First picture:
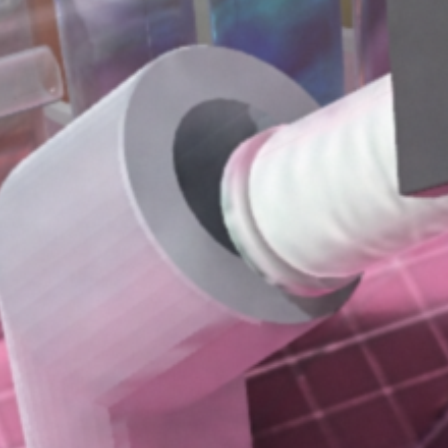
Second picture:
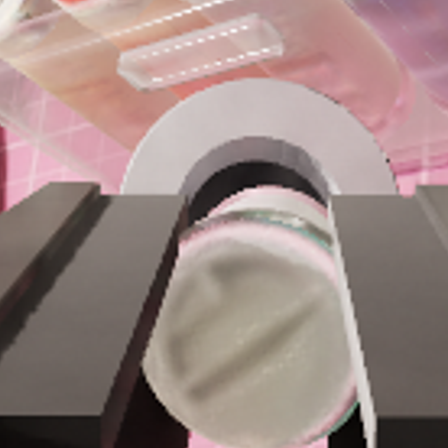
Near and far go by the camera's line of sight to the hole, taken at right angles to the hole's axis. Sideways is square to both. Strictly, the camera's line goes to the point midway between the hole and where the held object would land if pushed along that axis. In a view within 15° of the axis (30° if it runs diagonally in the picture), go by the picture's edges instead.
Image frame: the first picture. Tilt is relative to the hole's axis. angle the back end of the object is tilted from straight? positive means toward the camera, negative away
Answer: +6°
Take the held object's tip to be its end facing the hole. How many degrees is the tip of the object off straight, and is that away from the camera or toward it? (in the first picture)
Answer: 6°, away from the camera
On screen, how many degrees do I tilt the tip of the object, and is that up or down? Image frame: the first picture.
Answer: 4°, down
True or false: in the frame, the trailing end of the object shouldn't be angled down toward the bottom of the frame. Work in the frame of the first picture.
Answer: True
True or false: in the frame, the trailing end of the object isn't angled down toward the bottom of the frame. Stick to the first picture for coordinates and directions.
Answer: False
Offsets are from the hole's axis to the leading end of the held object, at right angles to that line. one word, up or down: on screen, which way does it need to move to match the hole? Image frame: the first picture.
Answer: up
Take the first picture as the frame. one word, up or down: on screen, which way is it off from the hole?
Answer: down
